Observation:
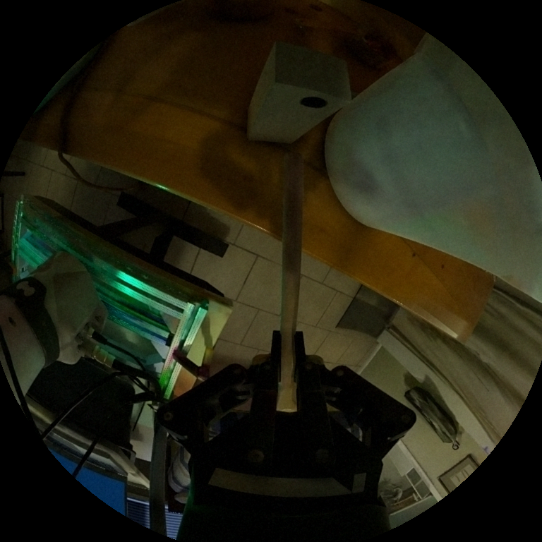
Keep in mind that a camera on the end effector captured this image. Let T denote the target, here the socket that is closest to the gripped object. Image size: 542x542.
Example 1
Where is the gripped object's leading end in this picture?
(293, 152)

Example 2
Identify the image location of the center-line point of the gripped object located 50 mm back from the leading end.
(293, 232)

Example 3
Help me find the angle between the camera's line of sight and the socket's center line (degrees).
60°

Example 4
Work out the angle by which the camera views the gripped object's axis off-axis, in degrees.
74°

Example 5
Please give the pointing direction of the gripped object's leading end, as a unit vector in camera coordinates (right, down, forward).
[0.00, -0.95, -0.32]

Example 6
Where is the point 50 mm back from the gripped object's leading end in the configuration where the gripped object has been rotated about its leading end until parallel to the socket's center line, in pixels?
(291, 232)

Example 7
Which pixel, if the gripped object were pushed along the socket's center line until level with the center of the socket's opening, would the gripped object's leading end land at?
(293, 108)

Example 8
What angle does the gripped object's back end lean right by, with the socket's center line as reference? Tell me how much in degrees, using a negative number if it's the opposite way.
+1

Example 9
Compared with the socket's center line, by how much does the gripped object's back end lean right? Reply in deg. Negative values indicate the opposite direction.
+1

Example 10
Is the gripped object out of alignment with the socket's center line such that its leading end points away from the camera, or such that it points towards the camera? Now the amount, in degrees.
0°

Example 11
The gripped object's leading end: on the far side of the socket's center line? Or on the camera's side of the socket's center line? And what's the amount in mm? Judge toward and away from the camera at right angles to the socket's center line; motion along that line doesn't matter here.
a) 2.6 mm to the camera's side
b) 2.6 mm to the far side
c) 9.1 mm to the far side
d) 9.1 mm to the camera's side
c

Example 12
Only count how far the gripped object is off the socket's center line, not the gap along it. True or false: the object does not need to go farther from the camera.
True
